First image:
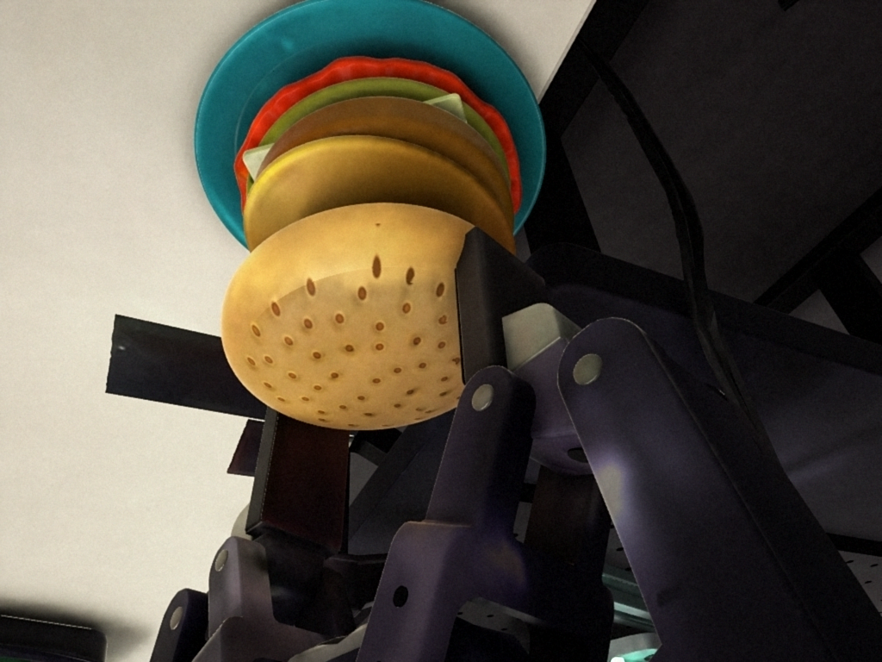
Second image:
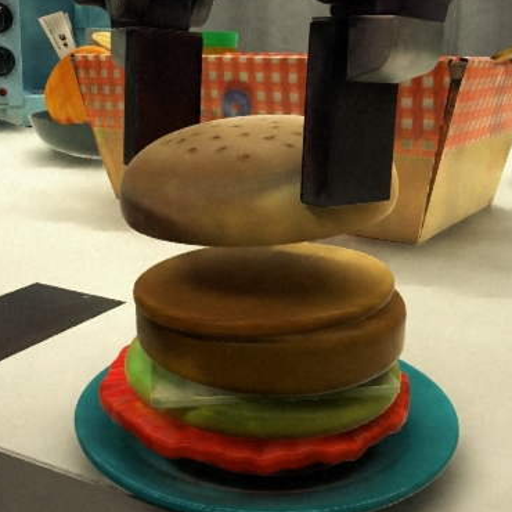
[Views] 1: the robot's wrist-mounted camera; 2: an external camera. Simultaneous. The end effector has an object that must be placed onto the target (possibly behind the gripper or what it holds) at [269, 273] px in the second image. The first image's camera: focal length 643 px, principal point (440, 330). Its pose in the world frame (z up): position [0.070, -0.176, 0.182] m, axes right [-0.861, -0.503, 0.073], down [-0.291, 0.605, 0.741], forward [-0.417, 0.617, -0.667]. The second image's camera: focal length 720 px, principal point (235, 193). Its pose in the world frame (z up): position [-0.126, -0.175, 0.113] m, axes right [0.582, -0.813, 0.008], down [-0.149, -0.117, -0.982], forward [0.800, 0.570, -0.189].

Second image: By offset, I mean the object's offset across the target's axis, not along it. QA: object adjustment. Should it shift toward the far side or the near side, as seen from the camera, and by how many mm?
Near side, 3.6 mm

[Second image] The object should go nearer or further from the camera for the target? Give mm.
Nearer, 3.6 mm.

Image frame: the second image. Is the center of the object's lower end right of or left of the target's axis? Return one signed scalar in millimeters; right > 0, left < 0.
-2.9

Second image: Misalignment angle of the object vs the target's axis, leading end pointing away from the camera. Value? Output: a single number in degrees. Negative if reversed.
4

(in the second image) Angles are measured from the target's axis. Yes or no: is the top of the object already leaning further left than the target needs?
yes
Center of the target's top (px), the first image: (387, 254)
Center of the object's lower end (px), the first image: (374, 310)
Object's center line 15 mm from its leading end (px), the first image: (380, 361)
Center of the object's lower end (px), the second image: (258, 206)
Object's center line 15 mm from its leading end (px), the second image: (255, 147)
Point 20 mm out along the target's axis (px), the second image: (270, 195)
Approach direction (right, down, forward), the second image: [-0.01, 0.98, 0.19]
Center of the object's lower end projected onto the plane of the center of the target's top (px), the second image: (257, 268)
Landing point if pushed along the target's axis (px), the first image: (374, 264)
